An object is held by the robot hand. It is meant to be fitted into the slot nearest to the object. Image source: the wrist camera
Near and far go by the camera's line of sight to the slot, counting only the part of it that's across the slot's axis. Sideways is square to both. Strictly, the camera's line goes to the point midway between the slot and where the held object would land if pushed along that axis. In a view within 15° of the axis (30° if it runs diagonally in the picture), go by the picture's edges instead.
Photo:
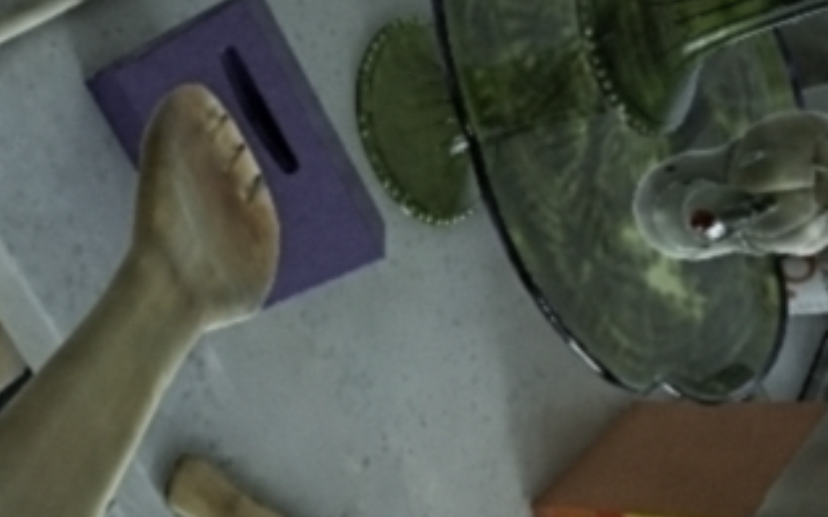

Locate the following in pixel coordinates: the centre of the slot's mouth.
(257,112)
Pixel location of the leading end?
(241,144)
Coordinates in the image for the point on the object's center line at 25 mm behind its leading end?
(226,167)
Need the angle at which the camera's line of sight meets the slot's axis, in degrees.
15.7
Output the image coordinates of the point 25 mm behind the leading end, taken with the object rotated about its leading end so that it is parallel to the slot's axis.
(228,169)
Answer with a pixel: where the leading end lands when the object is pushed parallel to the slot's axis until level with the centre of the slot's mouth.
(254,117)
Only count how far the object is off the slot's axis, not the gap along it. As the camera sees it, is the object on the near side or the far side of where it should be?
the far side
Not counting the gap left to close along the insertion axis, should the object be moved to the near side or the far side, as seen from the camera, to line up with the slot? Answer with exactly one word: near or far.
near
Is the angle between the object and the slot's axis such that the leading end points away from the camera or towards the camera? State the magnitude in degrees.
0.5 degrees away
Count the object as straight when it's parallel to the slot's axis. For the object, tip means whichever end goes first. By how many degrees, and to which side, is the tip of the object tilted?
1.7° to the right
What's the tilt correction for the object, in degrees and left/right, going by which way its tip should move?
1.7° left
